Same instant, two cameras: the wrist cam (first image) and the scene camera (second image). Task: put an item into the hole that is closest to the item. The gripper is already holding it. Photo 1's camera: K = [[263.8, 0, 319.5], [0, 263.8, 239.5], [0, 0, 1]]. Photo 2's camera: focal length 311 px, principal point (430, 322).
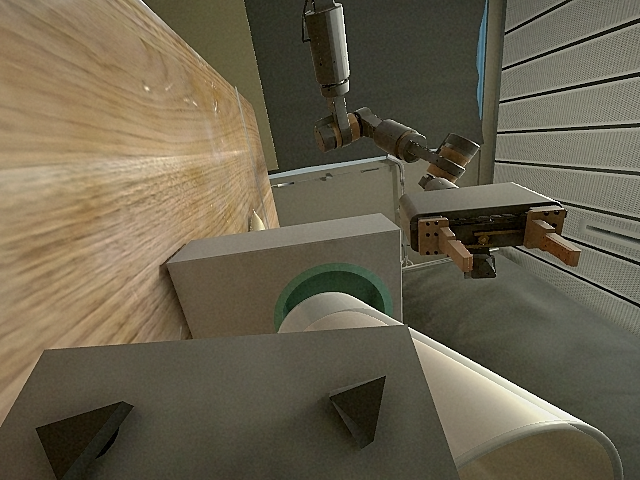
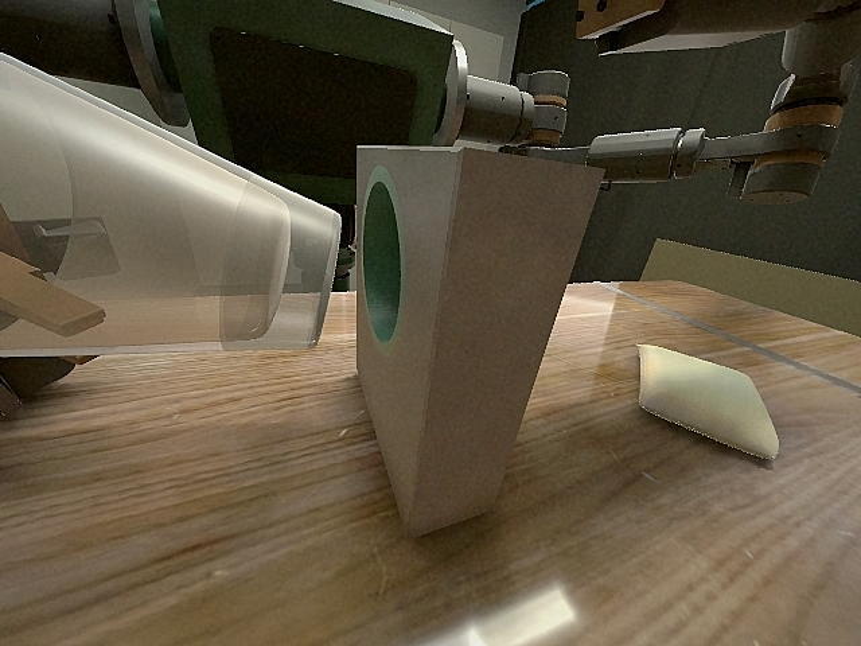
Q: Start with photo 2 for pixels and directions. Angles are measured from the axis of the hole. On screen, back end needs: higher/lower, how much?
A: Lower, 14°
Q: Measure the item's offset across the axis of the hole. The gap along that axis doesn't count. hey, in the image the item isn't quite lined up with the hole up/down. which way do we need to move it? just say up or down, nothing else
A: up
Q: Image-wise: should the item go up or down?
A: Up
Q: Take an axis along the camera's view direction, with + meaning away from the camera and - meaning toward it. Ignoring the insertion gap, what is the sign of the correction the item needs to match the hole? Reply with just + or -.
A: -
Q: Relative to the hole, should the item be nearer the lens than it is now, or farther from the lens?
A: Nearer
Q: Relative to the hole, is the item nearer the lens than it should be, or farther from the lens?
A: Farther
